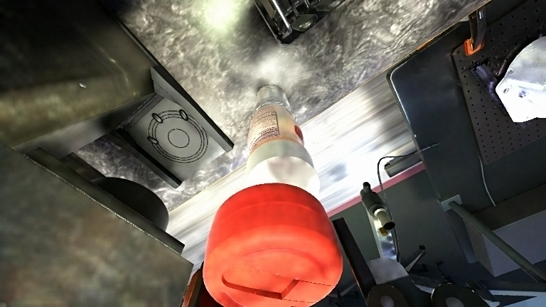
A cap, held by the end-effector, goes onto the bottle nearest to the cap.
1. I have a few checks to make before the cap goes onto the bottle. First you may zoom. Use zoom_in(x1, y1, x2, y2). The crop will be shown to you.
zoom_in(130, 77, 360, 307)
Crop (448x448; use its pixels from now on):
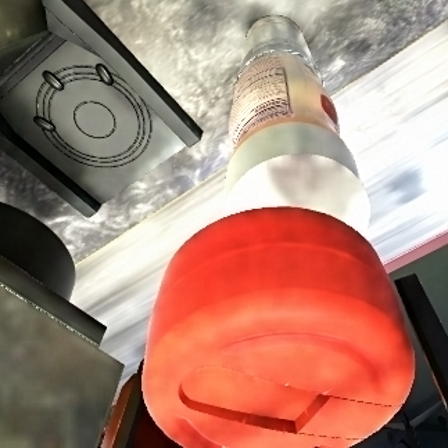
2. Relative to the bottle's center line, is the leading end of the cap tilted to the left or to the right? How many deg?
left, 1°
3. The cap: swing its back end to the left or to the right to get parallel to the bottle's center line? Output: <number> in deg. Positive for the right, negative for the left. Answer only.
-1
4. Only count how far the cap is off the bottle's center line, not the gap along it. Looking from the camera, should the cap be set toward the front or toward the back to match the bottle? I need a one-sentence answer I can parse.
It should be set toward the back.
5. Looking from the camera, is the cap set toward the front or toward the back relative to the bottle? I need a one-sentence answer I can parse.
It is set toward the front.
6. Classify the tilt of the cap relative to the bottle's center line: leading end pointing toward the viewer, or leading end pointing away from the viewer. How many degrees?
0°
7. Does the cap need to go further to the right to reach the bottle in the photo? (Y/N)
Y
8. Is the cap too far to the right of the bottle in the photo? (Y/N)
N
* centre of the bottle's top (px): (296, 220)
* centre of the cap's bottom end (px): (273, 298)
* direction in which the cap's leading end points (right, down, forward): [-0.06, -0.47, 0.88]
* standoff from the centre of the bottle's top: 46.9 mm
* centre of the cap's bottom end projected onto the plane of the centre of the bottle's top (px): (271, 209)
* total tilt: 1°
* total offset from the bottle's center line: 12.9 mm
